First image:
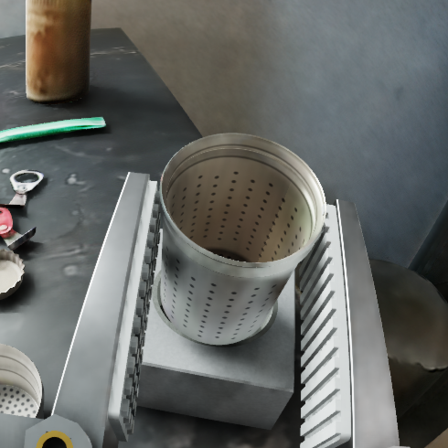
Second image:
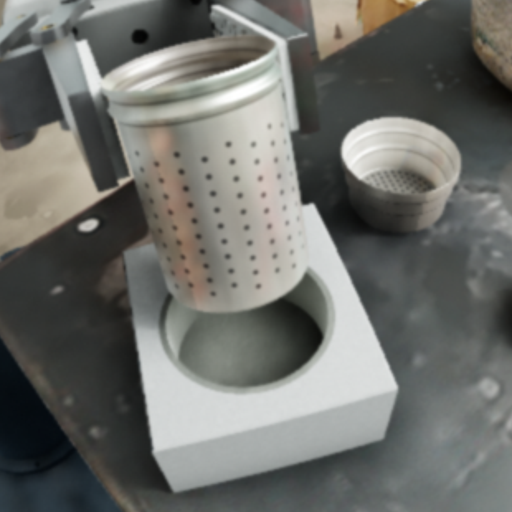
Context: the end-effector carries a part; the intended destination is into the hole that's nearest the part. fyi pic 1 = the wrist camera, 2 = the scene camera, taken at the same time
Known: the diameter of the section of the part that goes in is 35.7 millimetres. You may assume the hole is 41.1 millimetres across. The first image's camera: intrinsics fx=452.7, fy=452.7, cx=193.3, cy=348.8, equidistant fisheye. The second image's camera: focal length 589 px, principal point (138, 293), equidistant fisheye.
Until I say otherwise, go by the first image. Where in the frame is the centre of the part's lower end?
(215, 294)

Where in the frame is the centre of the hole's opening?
(216, 294)

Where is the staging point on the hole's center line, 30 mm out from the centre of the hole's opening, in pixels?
(230, 229)

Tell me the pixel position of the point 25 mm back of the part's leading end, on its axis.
(227, 255)

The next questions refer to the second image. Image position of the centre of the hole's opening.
(246, 315)

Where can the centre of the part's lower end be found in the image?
(238, 271)

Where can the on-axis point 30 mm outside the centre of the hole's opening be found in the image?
(233, 231)

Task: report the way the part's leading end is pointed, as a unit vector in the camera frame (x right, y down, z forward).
[0.27, 0.79, 0.54]

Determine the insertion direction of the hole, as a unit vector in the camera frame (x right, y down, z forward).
[0.23, 0.61, 0.75]

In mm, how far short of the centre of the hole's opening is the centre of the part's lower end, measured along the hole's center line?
8.3 mm

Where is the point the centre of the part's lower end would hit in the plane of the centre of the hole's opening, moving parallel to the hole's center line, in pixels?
(241, 292)

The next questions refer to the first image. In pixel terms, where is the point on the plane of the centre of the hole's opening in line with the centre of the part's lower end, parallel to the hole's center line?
(211, 311)

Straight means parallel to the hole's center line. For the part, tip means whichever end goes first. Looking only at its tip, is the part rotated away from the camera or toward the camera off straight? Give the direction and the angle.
Away from the camera, 16°

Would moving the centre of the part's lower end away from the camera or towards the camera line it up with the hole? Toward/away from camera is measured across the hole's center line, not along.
Away

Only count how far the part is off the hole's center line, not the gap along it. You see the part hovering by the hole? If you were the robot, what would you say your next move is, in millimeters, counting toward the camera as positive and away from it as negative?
-7.7 mm

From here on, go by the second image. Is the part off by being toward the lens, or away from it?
Away from the lens, 7.7 mm.

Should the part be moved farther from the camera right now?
No
